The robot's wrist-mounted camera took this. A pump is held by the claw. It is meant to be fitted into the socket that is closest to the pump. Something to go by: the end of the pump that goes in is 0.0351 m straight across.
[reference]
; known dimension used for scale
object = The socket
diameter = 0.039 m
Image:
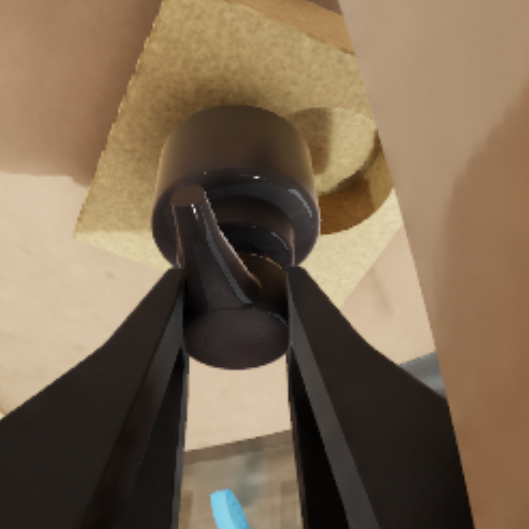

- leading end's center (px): (235,168)
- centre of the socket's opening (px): (320,175)
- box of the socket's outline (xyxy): [241, 106, 396, 235]
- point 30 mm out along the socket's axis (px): (334,257)
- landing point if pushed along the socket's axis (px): (235,153)
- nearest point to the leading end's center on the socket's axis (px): (322,191)

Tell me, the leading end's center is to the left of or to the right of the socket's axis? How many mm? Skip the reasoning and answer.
left, 20.2 mm

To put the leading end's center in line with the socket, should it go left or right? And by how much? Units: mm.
right, 20.2 mm

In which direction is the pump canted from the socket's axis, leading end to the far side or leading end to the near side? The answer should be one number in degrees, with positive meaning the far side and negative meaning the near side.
-4.3

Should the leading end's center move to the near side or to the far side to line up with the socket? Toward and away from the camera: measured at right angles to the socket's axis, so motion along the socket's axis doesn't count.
far side

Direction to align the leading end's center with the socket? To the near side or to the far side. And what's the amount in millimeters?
far side, 8.7 mm
